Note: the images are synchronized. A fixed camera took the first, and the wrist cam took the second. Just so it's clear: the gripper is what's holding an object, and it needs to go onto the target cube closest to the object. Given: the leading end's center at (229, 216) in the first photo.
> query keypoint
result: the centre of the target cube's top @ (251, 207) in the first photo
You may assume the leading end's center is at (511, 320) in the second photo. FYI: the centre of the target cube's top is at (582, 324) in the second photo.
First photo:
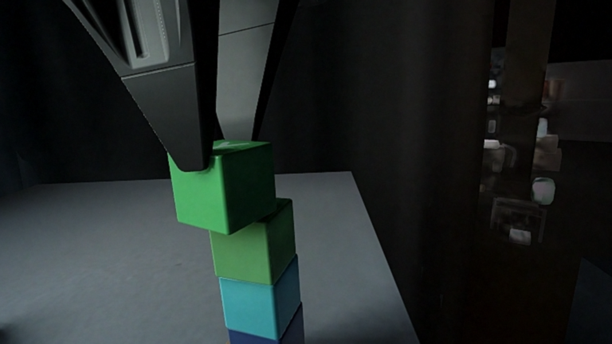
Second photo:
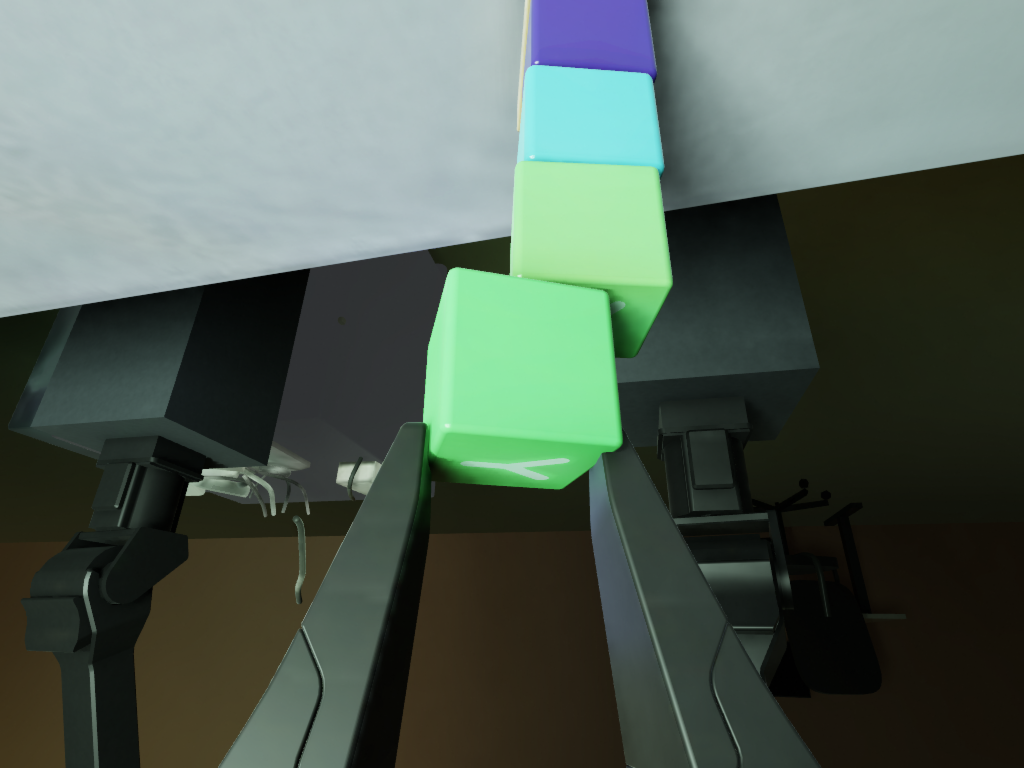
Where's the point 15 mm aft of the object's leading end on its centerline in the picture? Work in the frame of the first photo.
(225, 181)
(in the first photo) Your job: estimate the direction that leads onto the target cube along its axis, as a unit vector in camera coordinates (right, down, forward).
[0.05, 0.96, 0.27]
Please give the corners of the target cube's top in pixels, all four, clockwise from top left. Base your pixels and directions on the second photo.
(512, 277), (677, 283), (636, 360), (507, 356)
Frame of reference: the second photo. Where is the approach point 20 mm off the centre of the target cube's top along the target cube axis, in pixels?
(585, 416)
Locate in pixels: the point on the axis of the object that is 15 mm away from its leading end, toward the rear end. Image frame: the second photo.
(512, 390)
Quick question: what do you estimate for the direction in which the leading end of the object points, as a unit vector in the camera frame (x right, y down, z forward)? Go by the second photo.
[-0.01, -0.90, 0.43]
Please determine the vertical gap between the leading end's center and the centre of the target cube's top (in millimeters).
1.4
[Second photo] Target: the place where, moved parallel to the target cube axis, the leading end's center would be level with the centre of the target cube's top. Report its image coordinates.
(511, 314)
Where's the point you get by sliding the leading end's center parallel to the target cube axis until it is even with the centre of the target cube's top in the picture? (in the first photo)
(229, 219)
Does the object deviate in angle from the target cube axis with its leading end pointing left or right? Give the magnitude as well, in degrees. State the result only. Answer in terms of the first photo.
1 degree left
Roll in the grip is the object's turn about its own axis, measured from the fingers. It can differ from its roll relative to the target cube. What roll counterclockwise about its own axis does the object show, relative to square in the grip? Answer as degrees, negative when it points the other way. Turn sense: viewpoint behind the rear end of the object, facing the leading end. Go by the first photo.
-13
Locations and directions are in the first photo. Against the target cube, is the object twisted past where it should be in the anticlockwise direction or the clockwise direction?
clockwise
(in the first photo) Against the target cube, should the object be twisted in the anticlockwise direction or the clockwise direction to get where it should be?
anticlockwise
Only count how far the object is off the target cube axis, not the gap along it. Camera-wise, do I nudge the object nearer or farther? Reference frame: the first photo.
farther
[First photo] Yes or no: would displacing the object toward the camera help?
No
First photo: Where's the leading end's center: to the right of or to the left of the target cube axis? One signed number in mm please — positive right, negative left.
-10.0
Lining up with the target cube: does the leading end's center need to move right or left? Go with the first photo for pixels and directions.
right
